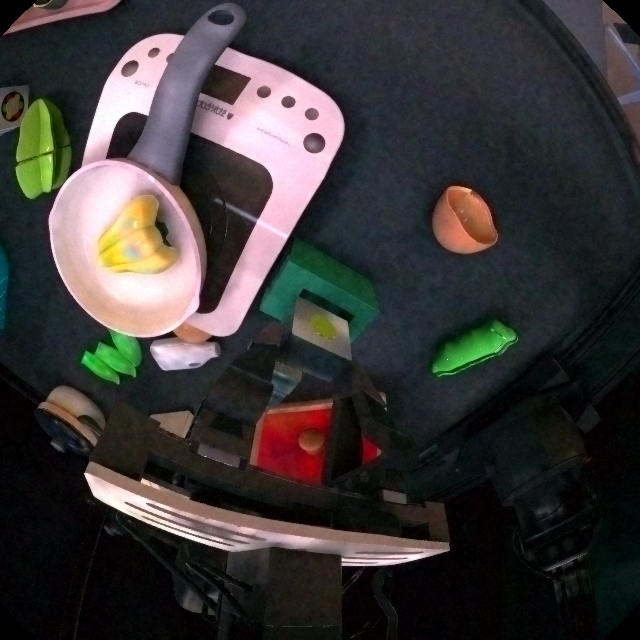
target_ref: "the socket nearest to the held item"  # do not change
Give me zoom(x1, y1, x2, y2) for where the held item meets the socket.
zoom(270, 230, 430, 390)
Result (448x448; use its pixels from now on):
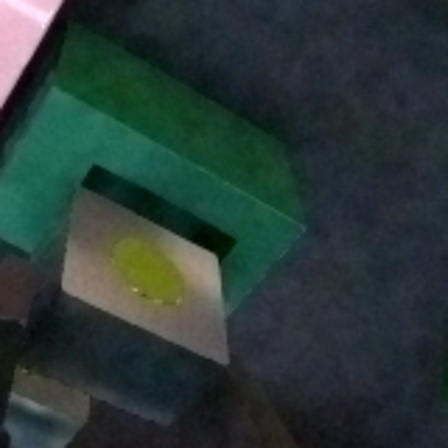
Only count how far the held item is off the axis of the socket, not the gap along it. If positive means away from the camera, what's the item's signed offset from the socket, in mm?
+2.6 mm
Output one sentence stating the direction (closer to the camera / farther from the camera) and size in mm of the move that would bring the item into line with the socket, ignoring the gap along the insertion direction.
Move it 2.6 mm closer to the camera.
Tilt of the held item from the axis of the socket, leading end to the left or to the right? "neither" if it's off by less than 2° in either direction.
neither
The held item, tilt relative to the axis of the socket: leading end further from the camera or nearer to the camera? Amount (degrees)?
0°
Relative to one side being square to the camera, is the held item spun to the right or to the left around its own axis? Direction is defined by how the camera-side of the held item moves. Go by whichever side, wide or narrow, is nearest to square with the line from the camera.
right
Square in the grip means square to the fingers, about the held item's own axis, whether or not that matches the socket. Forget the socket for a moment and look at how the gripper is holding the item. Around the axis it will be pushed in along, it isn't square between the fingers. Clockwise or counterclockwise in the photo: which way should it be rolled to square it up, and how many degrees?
clockwise, 2 degrees
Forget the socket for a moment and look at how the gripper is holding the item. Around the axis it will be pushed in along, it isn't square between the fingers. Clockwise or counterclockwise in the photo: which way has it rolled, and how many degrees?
counterclockwise, 2 degrees
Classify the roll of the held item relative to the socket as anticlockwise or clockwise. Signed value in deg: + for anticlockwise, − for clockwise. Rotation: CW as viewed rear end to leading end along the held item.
+1
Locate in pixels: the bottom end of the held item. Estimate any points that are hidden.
(124, 253)
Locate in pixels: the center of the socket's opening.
(142, 237)
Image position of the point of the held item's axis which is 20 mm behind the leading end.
(122, 308)
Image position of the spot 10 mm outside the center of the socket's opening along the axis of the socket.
(141, 263)
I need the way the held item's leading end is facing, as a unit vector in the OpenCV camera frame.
[0.01, -0.59, 0.81]
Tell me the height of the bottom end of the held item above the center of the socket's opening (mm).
2.7
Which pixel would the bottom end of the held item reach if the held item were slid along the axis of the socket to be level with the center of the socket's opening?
(125, 246)
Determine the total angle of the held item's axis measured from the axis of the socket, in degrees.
0
